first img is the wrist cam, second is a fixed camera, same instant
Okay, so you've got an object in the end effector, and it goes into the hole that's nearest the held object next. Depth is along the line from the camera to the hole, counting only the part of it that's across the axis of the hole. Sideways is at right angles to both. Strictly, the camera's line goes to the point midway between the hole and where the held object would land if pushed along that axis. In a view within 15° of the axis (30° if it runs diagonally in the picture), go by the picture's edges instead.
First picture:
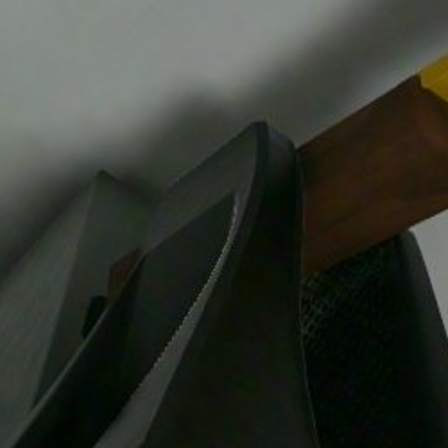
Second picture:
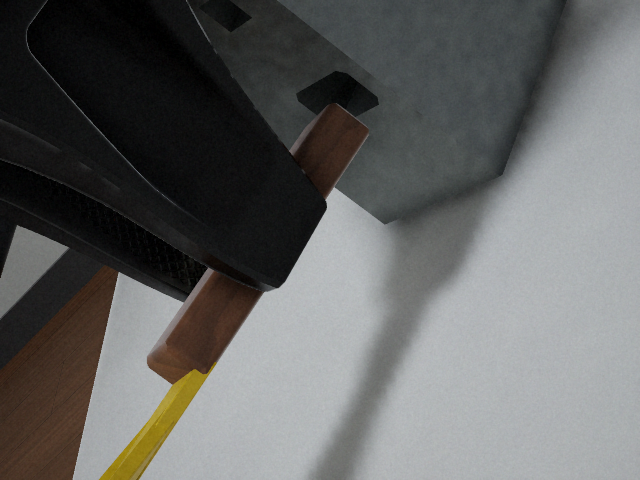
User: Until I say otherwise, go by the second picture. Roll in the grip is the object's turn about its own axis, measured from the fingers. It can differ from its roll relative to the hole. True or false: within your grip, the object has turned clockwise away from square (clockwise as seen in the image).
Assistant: False

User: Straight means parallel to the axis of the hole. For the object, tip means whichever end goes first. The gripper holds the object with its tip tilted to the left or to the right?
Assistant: The tip is tilted to the right.

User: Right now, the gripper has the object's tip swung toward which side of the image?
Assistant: Right

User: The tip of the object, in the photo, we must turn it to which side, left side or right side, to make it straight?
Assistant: left

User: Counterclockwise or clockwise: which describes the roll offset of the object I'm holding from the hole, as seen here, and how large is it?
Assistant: Counterclockwise, 12°.

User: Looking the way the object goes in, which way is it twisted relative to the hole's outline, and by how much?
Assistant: Counterclockwise, 12°

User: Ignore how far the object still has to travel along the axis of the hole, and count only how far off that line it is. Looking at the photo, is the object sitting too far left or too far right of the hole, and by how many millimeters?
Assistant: Too far right, 2.8 mm

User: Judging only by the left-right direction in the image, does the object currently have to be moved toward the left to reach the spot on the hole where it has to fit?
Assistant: Yes

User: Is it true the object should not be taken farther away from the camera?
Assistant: No

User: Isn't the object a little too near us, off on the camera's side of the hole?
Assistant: Yes

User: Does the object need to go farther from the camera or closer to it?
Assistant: Farther from the camera, by 1.5 mm.

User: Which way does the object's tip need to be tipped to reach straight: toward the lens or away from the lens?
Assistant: Away from the lens, by 4°.
